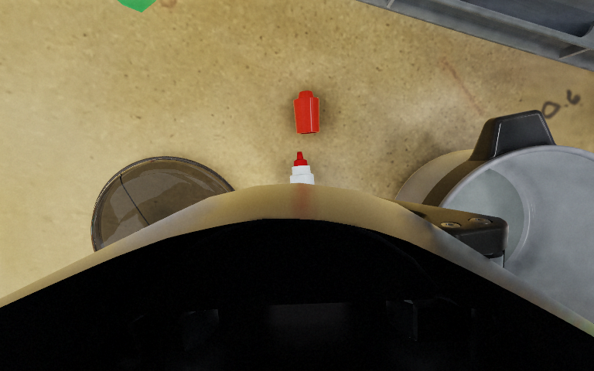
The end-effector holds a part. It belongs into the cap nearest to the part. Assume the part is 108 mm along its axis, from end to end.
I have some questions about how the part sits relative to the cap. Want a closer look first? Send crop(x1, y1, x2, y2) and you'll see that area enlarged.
crop(250, 110, 350, 210)
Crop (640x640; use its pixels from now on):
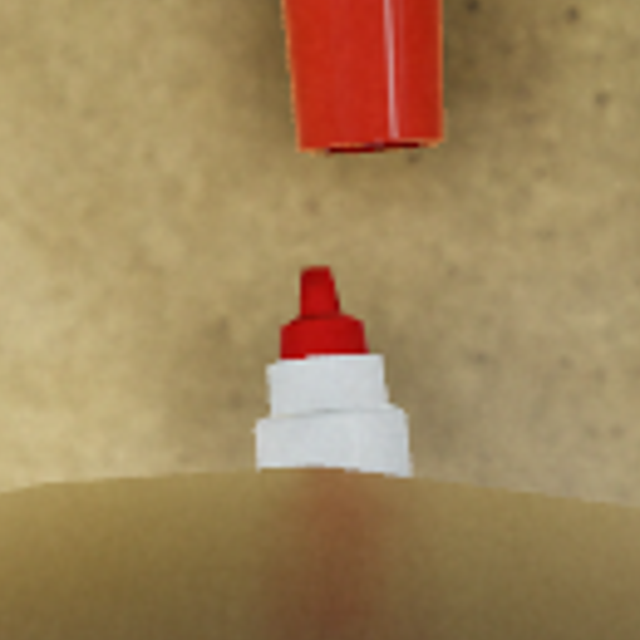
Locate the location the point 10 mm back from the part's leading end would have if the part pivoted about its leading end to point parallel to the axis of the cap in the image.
x=322, y=361
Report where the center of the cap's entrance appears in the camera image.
x=370, y=147
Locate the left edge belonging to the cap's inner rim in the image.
x=311, y=152
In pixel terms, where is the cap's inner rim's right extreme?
x=430, y=143
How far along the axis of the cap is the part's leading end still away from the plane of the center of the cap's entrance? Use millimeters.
12.8 mm
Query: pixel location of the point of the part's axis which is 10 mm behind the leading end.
x=324, y=360
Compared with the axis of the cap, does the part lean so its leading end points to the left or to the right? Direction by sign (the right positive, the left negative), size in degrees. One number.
-1.7
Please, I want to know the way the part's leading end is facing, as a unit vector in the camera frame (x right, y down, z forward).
[-0.09, -1.00, 0.00]
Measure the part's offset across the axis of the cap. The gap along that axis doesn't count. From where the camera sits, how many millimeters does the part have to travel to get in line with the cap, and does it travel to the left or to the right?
6.9 mm, to the right
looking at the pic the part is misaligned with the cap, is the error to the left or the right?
to the left
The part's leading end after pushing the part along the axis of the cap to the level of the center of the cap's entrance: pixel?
x=308, y=148
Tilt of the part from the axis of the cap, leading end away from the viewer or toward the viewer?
Away
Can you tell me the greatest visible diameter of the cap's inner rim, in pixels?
120
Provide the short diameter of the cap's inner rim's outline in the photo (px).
8
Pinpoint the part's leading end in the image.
x=316, y=268
